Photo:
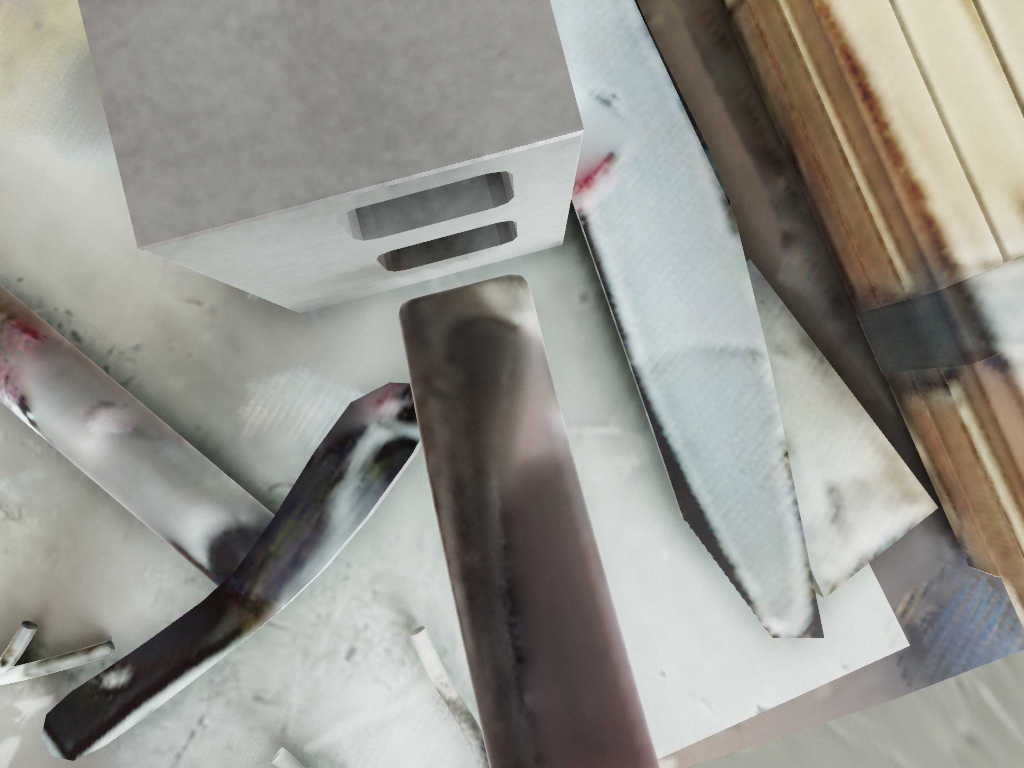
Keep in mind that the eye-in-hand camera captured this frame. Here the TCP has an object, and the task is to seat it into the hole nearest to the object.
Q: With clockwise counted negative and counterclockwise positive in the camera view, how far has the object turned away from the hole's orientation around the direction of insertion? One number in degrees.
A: -3°

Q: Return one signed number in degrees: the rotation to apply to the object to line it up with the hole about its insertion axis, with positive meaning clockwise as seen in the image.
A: -3

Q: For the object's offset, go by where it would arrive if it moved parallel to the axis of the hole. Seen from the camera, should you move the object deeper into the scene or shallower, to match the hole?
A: Shallower

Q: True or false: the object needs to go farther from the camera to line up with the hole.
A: False

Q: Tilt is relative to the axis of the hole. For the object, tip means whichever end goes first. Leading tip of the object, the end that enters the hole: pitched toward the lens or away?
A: Away

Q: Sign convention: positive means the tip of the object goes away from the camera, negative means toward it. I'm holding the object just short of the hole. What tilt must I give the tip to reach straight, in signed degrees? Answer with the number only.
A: -17

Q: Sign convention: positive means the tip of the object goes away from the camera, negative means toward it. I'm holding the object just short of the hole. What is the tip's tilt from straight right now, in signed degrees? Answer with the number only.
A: 17
